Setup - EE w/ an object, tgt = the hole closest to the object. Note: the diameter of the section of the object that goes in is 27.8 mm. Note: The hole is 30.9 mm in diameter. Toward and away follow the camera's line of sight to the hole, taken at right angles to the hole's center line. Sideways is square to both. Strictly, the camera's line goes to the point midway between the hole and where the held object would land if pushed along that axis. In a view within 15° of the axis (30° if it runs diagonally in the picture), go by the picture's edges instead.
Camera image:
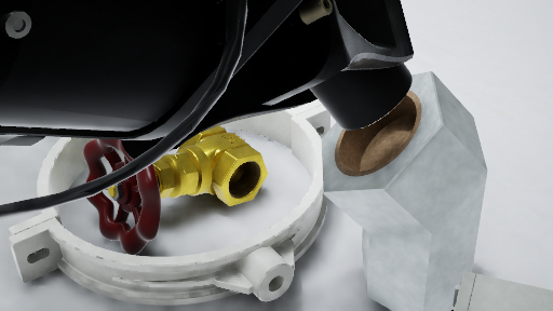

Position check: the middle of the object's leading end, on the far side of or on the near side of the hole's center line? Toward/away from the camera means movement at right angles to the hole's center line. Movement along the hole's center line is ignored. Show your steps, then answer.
Leading end at (376, 102), hole at (376, 131)
Gap along the axis ≈ 9.8 mm
Pushed straight in, it lands at (394, 120)
Its miss has a component of 4.4 px to the near side
Scale that way ≈ 1.75 px/mm
Offset = 4.4 / 1.75 = 2.5 mm
=> Near side
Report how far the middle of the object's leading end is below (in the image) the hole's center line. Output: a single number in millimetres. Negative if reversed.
-6.8
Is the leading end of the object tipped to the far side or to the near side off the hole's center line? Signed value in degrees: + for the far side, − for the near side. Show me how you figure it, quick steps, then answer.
Leading end at (376, 102)
10 mm back along its center line: (358, 78)
If it were straight, that would be at (357, 82)
The difference has a component of 2.7 px to the far side
At about 1.65 px/mm, that's 2.7 / 1.65 = 1.6 mm
Its rear end leans asin(1.6 / 10) = 9° that way, so its leading end points to the near side
=> -9
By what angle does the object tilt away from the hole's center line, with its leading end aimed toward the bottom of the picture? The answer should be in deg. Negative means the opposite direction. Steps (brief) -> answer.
Leading end at (376, 102)
10 mm back along its center line: (358, 78)
If it were straight, that would be at (357, 82)
The difference has a component of 4.0 px toward the top of the picture
At about 3.25 px/mm, that's 4.0 / 3.25 = 1.2 mm
Its rear end leans asin(1.2 / 10) = 7° that way, so its leading end points toward the bottom of the picture
=> 7
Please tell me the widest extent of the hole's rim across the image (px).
95
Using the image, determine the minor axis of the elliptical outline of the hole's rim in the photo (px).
53
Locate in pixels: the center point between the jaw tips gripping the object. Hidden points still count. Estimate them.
(357, 46)
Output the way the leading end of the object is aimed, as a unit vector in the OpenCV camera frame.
[0.60, 0.71, 0.37]
